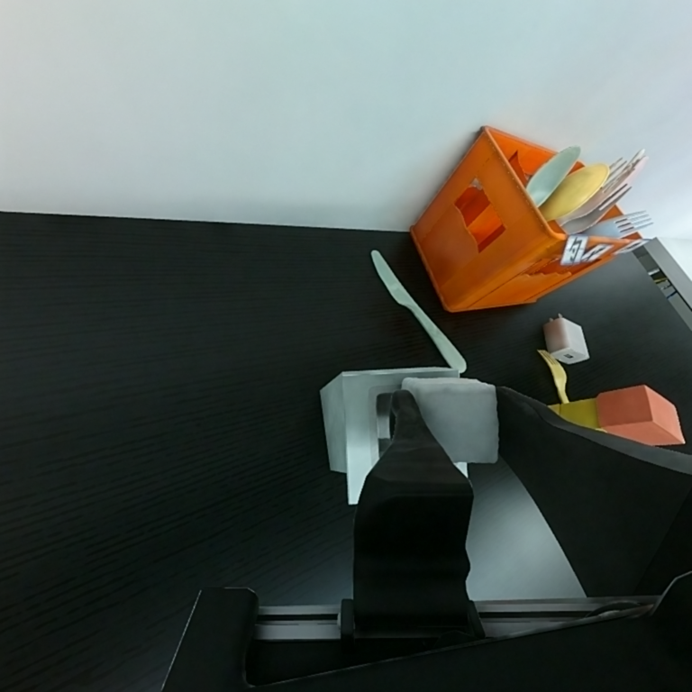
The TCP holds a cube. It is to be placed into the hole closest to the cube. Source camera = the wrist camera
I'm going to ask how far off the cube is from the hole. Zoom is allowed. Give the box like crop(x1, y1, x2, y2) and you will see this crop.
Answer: crop(350, 320, 520, 490)
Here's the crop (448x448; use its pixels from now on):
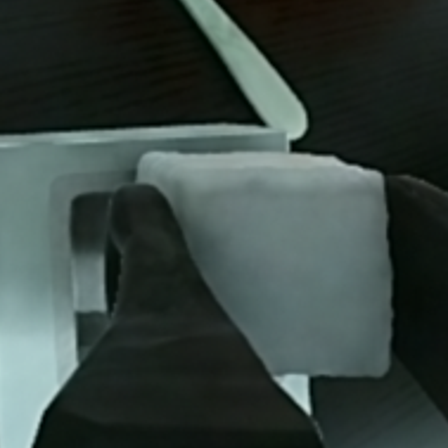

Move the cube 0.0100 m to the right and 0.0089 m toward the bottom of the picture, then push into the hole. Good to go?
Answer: No. That move goes the wrong way. Roll the cube 3° anticlockwise, as seen from its tail end. Shift the cube 0.0100 m to the left and 0.0089 m toward the bottom of the picture. Then push it straight in.

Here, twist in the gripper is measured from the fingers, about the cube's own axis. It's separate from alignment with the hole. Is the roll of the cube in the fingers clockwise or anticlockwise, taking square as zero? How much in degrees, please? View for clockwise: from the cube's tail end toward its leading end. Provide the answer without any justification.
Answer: 1° clockwise
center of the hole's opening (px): [166, 280]
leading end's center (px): [220, 236]
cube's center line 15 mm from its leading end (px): [250, 253]
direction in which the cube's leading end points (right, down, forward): [0.01, 0.07, 1.00]
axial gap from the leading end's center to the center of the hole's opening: 0.0022 m
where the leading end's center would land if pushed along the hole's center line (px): [216, 234]
